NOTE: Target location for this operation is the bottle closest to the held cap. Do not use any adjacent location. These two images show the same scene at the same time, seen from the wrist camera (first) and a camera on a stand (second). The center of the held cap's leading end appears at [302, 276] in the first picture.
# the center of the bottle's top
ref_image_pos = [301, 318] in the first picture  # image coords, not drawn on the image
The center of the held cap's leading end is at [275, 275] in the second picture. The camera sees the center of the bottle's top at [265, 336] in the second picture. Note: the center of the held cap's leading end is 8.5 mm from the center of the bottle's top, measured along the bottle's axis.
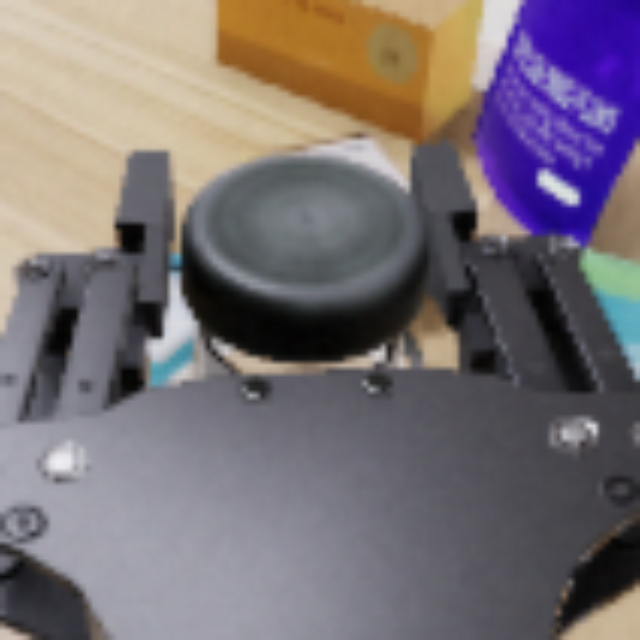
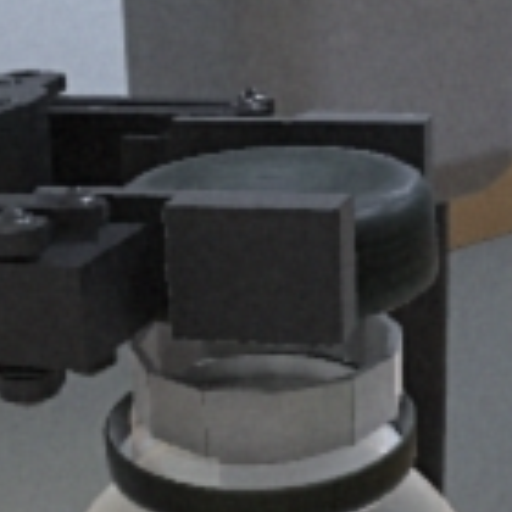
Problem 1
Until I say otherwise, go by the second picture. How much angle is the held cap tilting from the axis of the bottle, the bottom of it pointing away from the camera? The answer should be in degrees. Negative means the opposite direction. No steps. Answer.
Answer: -0.8
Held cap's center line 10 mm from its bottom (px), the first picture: [306, 232]
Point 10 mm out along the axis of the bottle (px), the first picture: [304, 276]
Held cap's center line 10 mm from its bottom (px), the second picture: [270, 200]
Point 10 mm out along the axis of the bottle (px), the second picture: [262, 263]
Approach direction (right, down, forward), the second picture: [0.04, 0.95, 0.30]
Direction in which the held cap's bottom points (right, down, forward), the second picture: [0.06, 0.96, 0.29]
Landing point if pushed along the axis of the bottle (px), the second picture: [277, 336]
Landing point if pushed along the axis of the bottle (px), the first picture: [299, 312]
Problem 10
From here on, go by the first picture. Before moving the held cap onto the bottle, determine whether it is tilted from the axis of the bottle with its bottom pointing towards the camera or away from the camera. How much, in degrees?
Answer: Away, 1.6°
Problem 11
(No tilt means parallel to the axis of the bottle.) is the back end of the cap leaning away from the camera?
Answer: no
